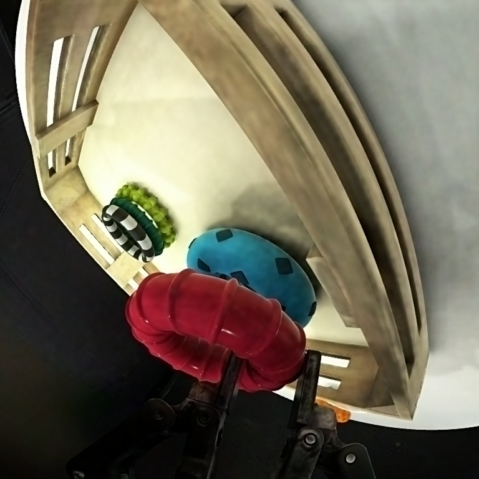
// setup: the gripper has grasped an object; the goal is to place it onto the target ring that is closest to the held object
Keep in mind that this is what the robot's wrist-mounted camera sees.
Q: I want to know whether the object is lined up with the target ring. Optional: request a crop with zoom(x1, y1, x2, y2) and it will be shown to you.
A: zoom(120, 150, 410, 440)
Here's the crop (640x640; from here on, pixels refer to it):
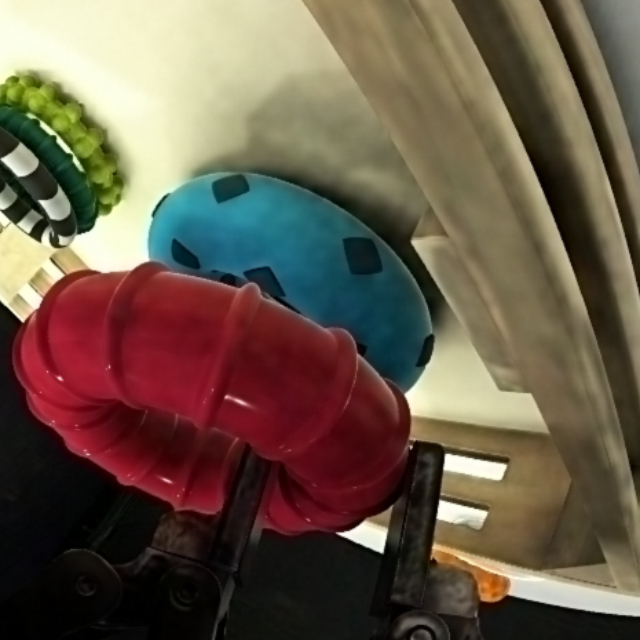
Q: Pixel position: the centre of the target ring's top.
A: (257,340)
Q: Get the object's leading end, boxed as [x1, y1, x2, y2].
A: [74, 260, 391, 452]
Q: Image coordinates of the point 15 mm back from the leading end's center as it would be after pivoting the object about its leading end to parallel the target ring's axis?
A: (190,425)
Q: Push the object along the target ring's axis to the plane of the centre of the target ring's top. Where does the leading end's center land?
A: (268,311)
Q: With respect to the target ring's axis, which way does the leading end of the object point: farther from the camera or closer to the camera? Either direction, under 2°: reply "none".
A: Farther
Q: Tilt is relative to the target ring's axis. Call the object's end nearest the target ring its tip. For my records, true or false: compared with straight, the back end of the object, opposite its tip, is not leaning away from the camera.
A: True
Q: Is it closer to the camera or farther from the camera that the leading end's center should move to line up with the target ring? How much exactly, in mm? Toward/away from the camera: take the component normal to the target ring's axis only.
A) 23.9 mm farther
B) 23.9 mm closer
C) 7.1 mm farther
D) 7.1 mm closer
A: A
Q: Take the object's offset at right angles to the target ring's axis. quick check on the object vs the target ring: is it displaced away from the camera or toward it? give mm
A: toward the camera, 23.9 mm
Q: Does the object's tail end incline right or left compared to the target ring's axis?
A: Right
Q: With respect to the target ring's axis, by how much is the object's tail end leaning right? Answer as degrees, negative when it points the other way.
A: +12
